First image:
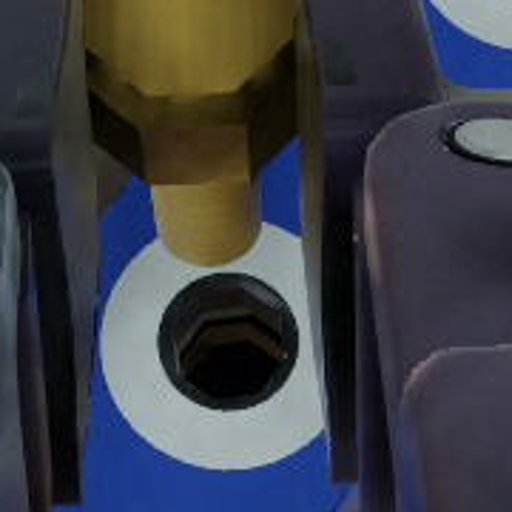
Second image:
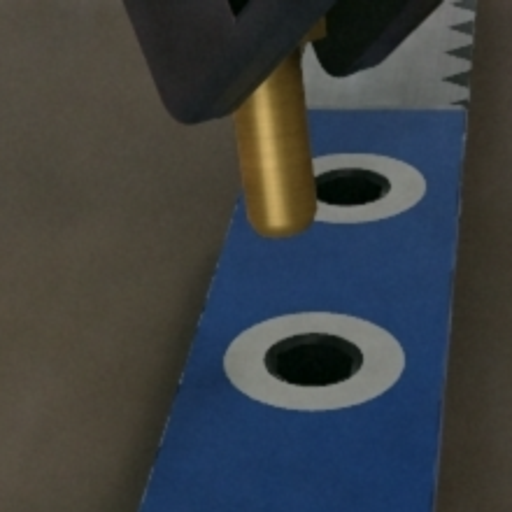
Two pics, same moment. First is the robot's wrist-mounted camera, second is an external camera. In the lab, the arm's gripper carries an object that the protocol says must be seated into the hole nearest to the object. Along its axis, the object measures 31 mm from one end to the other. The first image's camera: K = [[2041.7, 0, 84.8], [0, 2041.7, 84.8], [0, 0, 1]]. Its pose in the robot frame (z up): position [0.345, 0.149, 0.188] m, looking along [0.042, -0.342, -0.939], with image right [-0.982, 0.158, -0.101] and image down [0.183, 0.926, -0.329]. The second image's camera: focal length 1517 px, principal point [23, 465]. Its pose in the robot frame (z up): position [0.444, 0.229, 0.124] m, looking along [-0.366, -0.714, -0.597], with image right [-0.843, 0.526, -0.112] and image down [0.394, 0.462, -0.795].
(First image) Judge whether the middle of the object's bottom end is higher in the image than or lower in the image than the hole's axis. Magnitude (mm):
higher, 5.1 mm

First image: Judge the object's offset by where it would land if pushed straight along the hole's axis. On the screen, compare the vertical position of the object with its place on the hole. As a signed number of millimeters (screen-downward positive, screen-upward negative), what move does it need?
+5.1 mm

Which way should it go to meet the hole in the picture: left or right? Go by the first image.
Right

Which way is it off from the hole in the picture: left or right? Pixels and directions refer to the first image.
Left

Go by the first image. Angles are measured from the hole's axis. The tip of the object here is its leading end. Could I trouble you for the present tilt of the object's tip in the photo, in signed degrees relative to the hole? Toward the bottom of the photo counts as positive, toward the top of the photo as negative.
+12°
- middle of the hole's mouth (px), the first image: [227, 340]
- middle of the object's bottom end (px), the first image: [210, 231]
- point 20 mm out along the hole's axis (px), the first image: [217, 282]
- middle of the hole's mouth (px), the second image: [312, 359]
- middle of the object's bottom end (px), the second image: [284, 229]
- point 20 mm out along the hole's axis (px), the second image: [312, 208]
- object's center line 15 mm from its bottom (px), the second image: [268, 100]
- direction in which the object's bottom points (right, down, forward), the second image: [0.19, 0.89, 0.42]
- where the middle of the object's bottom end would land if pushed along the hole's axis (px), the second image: [285, 341]
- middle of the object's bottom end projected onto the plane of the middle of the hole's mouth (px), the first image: [218, 279]

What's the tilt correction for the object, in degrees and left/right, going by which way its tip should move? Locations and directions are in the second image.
6° left
